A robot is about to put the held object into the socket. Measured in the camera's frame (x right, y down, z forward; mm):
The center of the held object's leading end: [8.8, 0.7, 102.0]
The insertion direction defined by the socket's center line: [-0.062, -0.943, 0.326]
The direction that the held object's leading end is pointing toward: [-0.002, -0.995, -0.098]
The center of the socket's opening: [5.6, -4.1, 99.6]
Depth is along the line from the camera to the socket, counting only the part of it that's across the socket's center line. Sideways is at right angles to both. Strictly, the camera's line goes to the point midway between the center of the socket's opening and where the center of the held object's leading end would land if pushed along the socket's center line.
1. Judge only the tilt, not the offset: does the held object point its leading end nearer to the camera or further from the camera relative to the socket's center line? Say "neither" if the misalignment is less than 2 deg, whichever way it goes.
Nearer

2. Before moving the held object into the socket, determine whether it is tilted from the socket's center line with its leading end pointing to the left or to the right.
Right

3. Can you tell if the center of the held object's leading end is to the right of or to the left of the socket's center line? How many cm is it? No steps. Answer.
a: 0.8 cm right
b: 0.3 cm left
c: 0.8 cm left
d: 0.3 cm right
d

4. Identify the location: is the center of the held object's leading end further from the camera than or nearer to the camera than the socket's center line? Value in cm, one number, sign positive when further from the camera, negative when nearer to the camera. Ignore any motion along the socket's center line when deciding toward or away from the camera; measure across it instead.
0.4
